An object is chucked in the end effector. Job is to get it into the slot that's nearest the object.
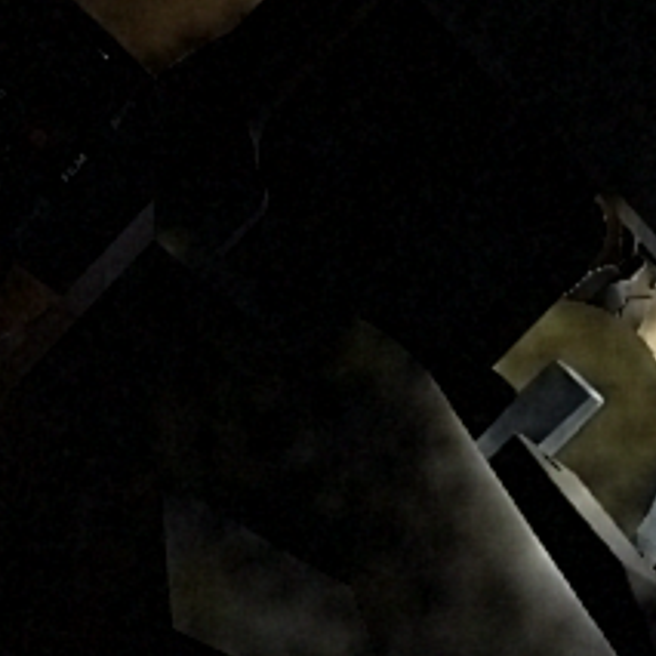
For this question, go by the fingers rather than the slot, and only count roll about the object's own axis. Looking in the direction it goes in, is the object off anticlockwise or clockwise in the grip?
anticlockwise
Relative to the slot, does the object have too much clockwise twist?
No.
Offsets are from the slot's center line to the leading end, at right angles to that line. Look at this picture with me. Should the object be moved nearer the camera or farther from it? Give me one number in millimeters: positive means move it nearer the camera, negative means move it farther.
+14.2 mm
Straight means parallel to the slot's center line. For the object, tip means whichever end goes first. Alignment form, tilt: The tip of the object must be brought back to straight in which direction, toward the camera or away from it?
The tip must be brought back 10° away from the camera.
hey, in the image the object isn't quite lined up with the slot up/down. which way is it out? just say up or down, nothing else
down
